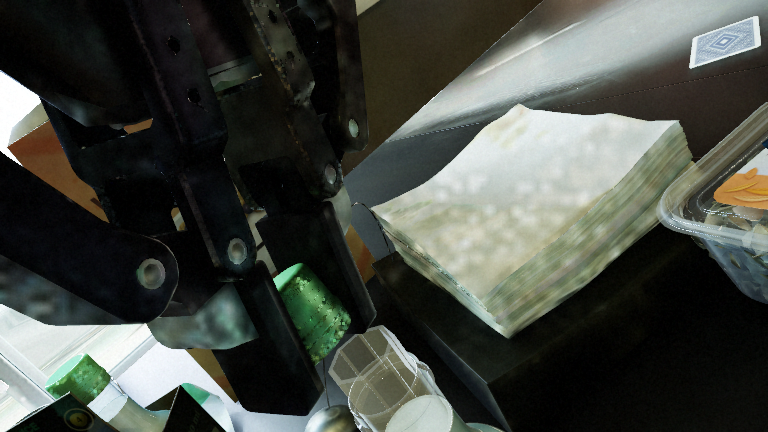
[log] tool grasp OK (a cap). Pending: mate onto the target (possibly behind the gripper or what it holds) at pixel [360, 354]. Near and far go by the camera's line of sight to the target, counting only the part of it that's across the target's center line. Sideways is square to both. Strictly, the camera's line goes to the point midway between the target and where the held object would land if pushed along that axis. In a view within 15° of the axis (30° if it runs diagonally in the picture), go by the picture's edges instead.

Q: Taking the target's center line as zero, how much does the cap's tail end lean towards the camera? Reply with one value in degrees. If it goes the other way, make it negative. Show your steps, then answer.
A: If it were straight, the cap would be seen about 61° from end-on
It's seen about 74° from end-on
Its tail end leans 74 - 61 = 13° farther from the camera, so its lower end points closer to the camera
So: -13
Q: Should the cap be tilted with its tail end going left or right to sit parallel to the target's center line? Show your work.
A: Lower end at (314, 348)
10 mm back along its center line: (290, 320)
If it were straight, that would be at (293, 321)
The difference has a component of 1.9 px left
At about 4.01 px/mm, that's 1.9 / 4.01 = 0.5 mm
Its tail end leans asin(0.5 / 10) = 3° that way, so its lower end points right
So: Right
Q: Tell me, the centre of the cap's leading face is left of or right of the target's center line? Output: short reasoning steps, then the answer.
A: Lower end at (314, 348), target at (360, 354)
Gap along the axis ≈ 8.9 mm
Pushed straight on, it lands at (333, 370)
Its miss has a component of 32.2 px left
Scale that way ≈ 3.82 px/mm
Offset = 32.2 / 3.82 = 8.4 mm
So: Left
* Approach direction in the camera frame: [0.51, 0.78, 0.37]
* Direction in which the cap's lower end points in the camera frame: [0.62, 0.77, 0.17]
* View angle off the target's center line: 58 degrees
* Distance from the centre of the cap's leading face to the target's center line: 8.8 mm
